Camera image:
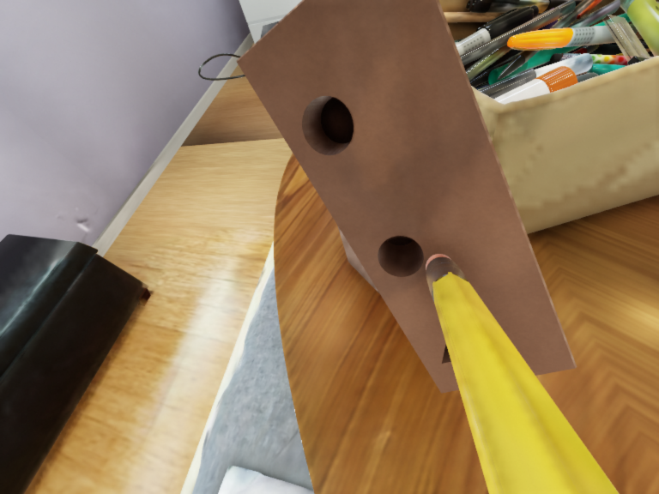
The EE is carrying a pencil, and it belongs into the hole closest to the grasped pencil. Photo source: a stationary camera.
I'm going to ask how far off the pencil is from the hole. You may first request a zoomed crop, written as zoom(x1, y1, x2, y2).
zoom(320, 220, 500, 400)
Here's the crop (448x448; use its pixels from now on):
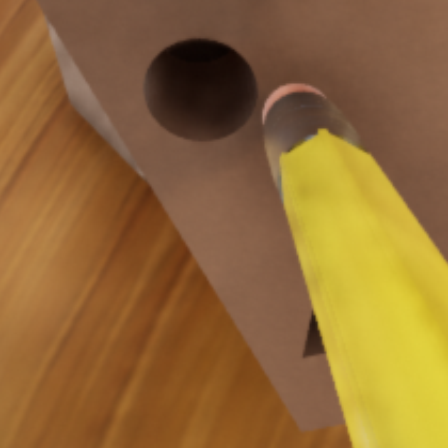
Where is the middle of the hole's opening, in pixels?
[199, 91]
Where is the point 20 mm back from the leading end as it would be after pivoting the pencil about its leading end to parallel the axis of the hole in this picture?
[332, 254]
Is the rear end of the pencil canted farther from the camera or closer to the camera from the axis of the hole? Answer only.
Closer
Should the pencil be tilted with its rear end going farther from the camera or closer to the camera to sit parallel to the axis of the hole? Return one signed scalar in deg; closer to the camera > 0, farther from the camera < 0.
-16
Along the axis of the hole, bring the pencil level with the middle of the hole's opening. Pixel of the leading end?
[285, 74]
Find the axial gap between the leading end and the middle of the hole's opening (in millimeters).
8.9
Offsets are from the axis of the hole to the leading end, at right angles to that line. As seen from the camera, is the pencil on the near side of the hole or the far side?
near
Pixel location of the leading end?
[296, 116]
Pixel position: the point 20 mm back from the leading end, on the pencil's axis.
[330, 187]
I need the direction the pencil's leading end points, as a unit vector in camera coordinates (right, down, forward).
[0.24, -0.19, 0.95]
